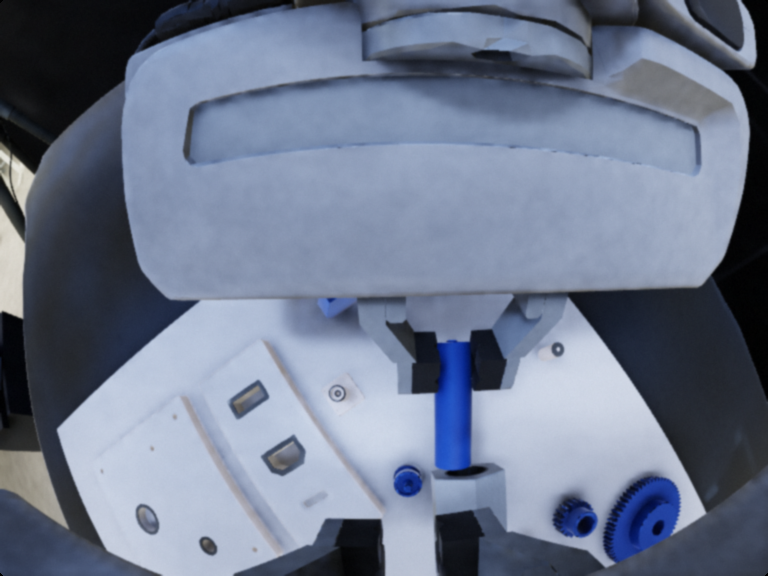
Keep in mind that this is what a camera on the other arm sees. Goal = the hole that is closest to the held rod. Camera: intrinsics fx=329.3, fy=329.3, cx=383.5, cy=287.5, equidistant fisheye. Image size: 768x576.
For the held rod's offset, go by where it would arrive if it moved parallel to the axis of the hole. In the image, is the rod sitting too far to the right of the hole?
No
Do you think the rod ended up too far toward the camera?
Yes
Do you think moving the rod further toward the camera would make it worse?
Yes
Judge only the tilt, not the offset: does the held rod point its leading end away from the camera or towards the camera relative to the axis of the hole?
away
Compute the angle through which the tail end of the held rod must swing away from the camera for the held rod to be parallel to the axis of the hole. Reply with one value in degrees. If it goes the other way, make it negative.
8.4
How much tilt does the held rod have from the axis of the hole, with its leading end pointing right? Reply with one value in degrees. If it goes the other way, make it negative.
-4.7
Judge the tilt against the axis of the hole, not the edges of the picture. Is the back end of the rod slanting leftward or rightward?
It slants rightward.
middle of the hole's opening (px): (466, 471)
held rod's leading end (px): (452, 465)
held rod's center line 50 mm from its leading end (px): (452, 341)
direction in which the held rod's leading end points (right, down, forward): [0.01, 0.98, -0.18]
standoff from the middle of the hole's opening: 0.0041 m
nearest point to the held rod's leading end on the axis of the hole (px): (465, 461)
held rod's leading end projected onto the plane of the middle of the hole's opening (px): (453, 474)
